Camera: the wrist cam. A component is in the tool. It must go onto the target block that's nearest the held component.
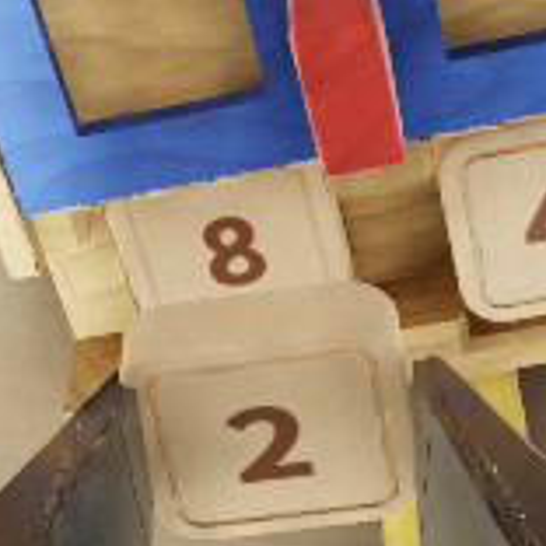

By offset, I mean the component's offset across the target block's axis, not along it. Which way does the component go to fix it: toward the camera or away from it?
Away from the camera, 5.4 mm.
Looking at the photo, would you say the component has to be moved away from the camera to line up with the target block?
Yes
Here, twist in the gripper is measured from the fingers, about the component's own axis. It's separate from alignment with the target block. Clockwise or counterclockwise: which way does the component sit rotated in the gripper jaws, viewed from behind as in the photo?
Counterclockwise
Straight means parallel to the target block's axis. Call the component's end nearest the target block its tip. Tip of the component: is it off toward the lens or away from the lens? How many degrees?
Toward the lens, 5°
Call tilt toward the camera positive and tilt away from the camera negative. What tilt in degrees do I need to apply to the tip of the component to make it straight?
-5°
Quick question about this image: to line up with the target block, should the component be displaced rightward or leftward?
It should be displaced leftward.
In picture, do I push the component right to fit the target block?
No
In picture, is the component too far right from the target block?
Yes
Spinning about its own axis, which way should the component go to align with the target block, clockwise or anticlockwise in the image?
It should go anticlockwise.
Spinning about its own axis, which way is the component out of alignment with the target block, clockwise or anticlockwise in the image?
It's out clockwise.
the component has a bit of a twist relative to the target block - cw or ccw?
cw
